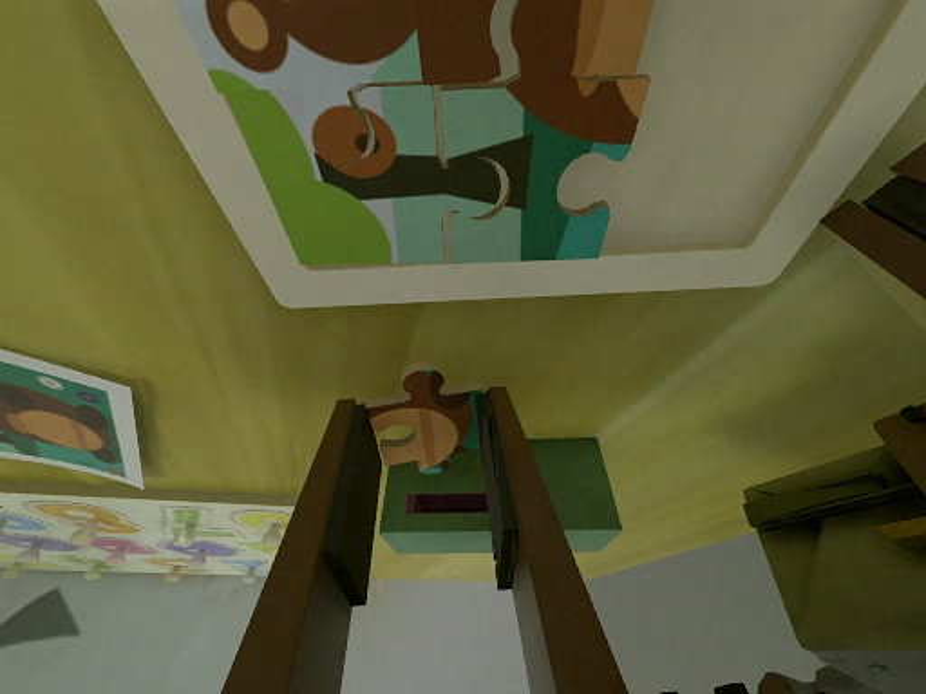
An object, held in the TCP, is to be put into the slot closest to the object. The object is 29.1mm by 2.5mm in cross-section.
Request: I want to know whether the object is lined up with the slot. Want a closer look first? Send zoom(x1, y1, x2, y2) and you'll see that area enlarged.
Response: zoom(320, 350, 540, 570)
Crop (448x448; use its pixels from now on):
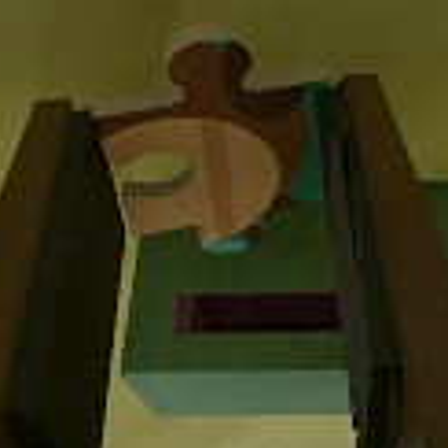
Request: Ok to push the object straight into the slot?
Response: No. Swing the object's tail end 4 degrees left and 4 degrees to the near side, pivoting on its leading end. Twist it 12 degrees clockwise, as seen from its tail end. Move the object 6 mm right and 7 mm to the near side. Then guide it straight in.
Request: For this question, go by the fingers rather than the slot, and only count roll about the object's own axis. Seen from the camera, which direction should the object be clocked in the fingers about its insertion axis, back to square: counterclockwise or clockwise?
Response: clockwise
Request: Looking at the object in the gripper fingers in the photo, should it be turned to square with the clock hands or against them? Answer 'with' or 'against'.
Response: with
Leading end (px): (233, 244)
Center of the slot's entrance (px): (284, 311)
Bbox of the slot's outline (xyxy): [190, 292, 379, 331]
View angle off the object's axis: 27 degrees
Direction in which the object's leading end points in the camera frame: [0.01, 0.72, 0.69]
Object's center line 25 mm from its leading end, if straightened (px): (212, 170)
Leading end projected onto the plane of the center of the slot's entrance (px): (244, 282)
